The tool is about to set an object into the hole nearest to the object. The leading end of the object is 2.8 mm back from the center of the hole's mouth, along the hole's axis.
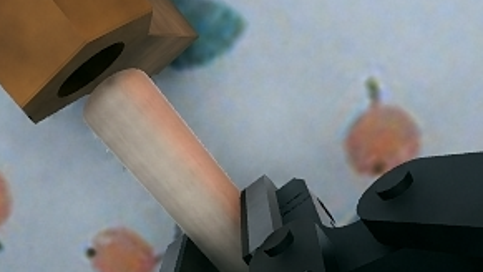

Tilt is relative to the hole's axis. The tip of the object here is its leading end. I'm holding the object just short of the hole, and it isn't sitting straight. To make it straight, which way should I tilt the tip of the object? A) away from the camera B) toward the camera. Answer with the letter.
A

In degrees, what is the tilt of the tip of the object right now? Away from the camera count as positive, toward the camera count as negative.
-7°
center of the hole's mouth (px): (91, 70)
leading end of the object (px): (102, 82)
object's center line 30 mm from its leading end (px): (197, 193)
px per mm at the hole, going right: 5.1
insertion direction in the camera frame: [-0.63, -0.76, -0.17]
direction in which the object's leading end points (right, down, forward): [-0.61, -0.73, -0.30]
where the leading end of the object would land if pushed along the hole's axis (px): (92, 71)
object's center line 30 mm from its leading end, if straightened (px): (197, 196)
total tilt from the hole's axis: 7 degrees
